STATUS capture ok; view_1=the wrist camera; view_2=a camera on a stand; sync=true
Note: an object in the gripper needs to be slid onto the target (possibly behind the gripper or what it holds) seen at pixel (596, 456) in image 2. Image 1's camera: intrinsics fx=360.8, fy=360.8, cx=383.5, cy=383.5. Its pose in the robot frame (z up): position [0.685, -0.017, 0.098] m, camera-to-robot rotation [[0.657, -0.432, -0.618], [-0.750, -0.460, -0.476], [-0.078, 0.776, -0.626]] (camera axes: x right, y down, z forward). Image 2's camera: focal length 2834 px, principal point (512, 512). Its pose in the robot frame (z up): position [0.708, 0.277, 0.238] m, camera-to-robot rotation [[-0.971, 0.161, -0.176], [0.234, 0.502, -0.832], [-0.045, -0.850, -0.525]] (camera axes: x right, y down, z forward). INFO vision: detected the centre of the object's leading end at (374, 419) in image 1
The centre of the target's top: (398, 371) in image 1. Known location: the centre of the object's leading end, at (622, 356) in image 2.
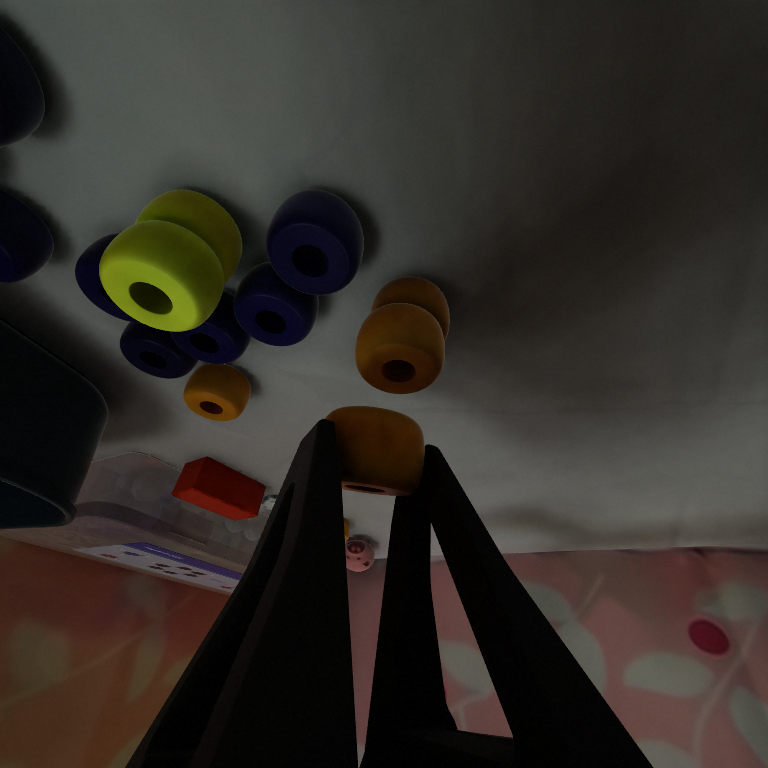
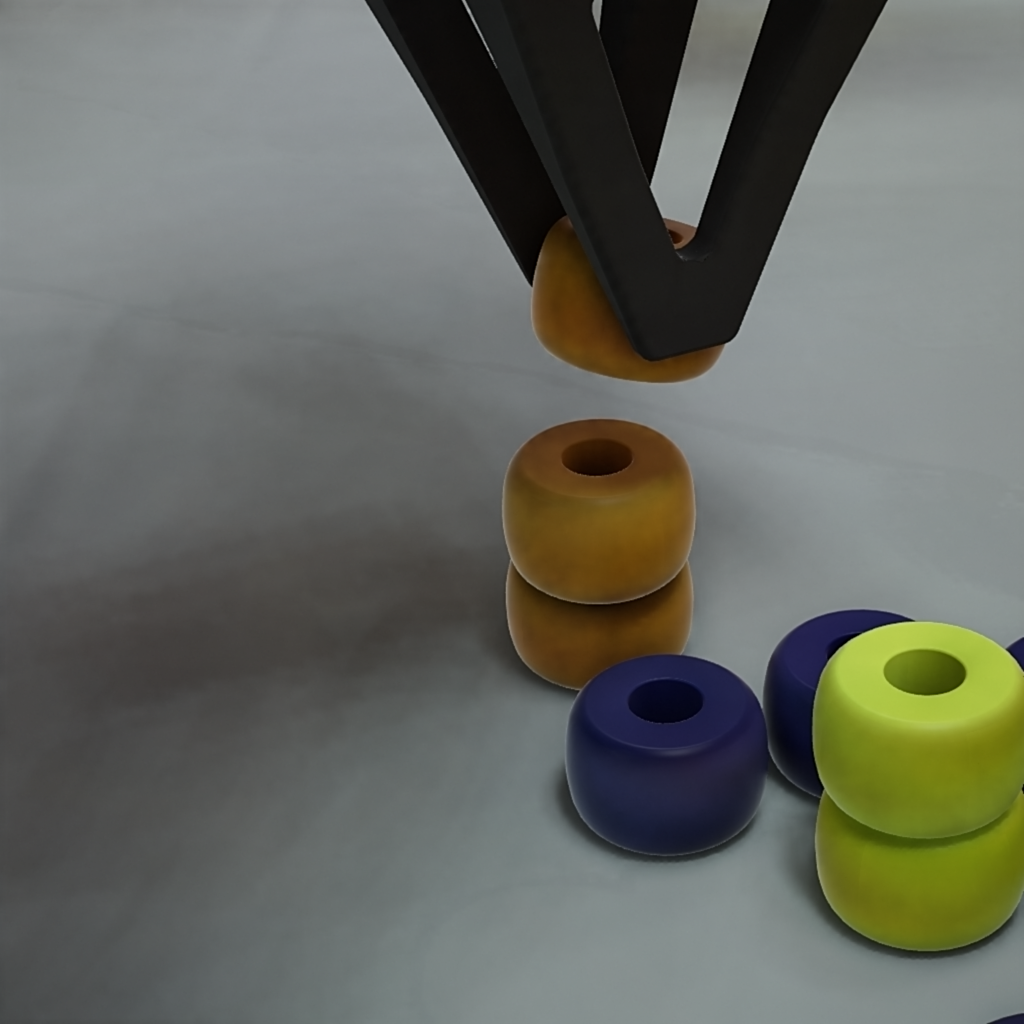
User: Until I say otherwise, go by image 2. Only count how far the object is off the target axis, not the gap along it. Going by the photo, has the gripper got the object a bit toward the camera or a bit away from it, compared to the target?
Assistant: A bit toward the camera, 3.8 mm.

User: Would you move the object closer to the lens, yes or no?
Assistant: No

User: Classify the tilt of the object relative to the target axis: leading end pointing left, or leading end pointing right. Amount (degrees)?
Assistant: left, 12 degrees

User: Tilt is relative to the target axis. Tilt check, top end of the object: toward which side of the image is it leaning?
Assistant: Right

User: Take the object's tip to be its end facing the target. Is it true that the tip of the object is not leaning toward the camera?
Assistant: No

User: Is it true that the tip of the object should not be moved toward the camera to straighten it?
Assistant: Yes
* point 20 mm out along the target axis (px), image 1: (394, 427)
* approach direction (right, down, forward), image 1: [0.08, -0.78, 0.63]
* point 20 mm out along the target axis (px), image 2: (592, 336)
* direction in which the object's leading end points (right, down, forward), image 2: [-0.16, 0.93, 0.34]
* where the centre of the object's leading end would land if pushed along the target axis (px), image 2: (625, 468)
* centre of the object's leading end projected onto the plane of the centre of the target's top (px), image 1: (380, 369)

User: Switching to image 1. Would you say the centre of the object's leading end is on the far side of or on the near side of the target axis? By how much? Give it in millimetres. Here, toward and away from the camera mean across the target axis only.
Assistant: near side, 0.5 mm

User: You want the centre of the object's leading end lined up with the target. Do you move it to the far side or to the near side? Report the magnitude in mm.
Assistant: far side, 0.5 mm
